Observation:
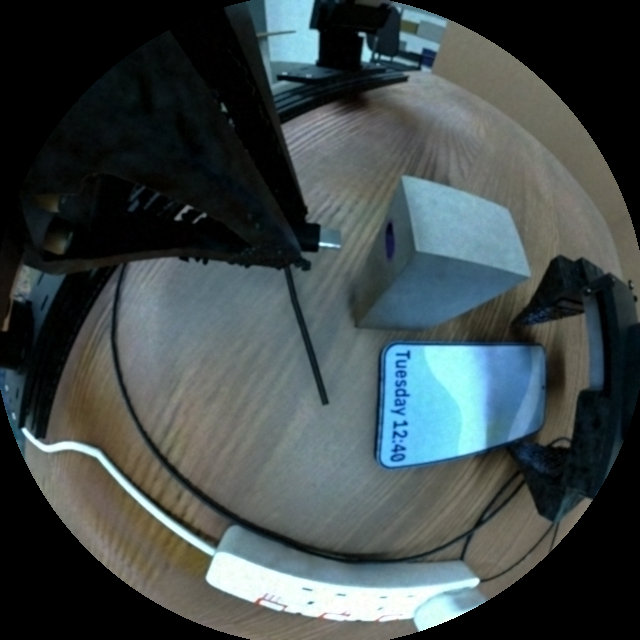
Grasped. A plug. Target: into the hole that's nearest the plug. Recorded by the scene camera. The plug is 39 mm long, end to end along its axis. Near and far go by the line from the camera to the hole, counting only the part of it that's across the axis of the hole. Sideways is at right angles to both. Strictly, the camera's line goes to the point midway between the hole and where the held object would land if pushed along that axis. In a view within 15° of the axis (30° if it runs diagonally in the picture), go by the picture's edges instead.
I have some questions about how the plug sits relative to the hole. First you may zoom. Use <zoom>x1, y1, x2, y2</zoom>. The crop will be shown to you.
<zoom>250, 190, 410, 350</zoom>
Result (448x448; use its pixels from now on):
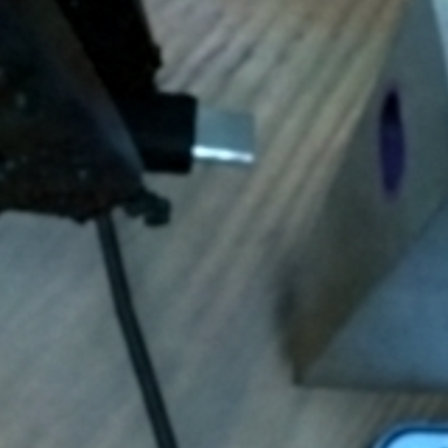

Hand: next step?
Tilt the plug's back end 2° down in the image and 3° farther from the camera, pivoting on its leading end. Shift the plug 1.9 mm up in the image and 9.4 mm closer to the camera. Then slide it straight in.
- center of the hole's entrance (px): (390, 140)
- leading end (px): (254, 140)
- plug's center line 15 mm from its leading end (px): (137, 129)
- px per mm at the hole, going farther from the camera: 2.4
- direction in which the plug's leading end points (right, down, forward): [0.99, 0.07, 0.08]
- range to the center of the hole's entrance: 7.7 cm

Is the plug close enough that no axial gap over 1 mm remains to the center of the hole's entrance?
no
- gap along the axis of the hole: 15.3 mm
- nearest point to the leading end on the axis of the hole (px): (261, 126)
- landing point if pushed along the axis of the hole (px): (369, 152)
